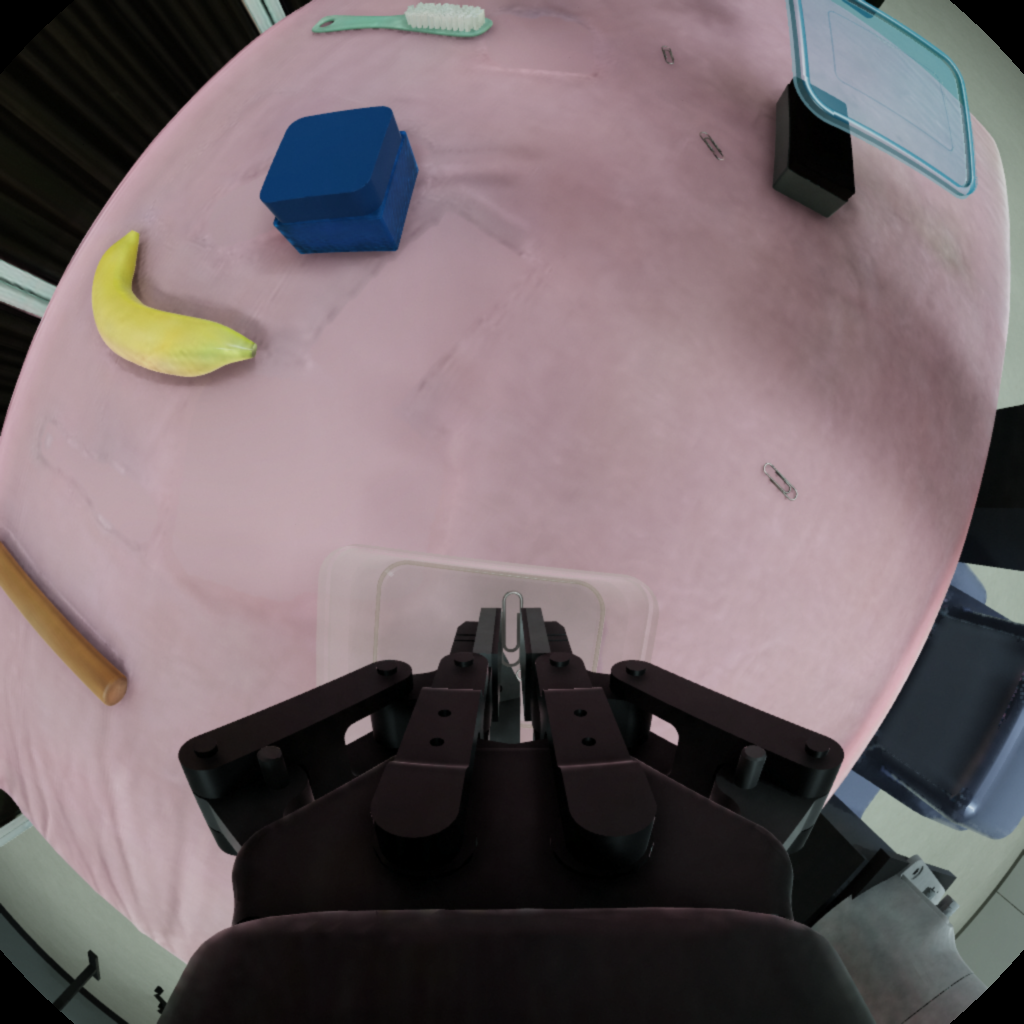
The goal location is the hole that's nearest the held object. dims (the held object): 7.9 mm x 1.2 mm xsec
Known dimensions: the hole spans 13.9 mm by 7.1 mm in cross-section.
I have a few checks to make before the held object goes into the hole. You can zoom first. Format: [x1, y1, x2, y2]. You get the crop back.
[420, 530, 600, 710]
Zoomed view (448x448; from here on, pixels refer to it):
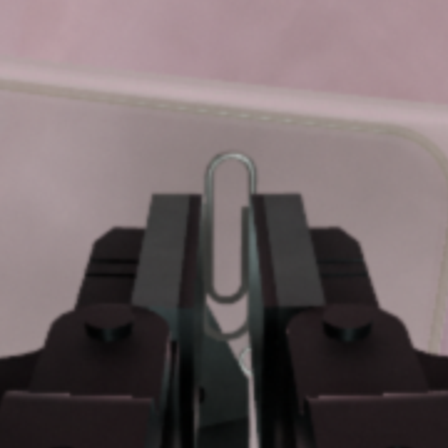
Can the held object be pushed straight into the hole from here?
Not yet. Swing the held object's rear end 7° away from the camera, pivoting on its leading end. Twist it 8° clockwise, as seen from its rear end. Move the held object 10.0 mm left. Then push it straight in.
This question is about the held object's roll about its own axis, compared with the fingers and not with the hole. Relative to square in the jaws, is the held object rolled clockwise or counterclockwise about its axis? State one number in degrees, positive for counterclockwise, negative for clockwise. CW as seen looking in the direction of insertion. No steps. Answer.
7
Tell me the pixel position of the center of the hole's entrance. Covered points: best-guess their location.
(156, 394)
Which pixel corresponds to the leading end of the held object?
(226, 340)
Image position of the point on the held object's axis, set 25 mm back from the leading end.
(227, 175)
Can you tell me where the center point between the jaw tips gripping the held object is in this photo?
(226, 280)
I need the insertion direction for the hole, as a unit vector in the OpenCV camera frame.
[-0.01, 1.00, 0.02]
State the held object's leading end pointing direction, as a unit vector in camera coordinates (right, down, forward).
[0.00, 0.99, 0.15]
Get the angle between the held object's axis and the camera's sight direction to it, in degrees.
62°
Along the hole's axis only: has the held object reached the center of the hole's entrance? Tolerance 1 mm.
no
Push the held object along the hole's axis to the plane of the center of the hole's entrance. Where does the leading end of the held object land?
(226, 394)
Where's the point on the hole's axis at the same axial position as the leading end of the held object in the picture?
(156, 340)
